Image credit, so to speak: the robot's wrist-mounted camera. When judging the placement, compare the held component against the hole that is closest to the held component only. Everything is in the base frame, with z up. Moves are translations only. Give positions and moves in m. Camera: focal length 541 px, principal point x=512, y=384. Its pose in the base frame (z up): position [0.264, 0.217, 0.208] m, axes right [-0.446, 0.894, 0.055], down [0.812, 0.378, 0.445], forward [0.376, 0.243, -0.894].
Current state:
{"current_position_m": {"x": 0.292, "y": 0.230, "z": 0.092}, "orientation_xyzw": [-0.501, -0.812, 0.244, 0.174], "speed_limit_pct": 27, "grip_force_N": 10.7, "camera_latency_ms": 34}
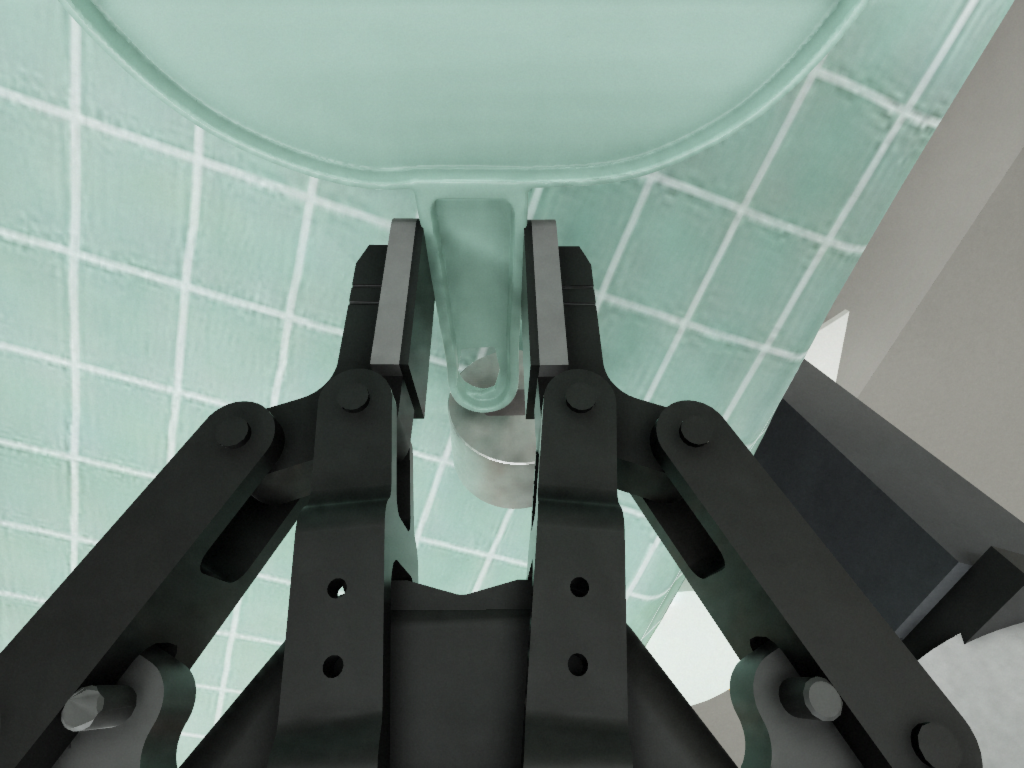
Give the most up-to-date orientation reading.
[-0.501, -0.812, 0.244, 0.174]
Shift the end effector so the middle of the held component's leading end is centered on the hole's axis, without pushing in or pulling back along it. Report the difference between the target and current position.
{"x": -0.005, "y": 0.009, "z": -0.001}
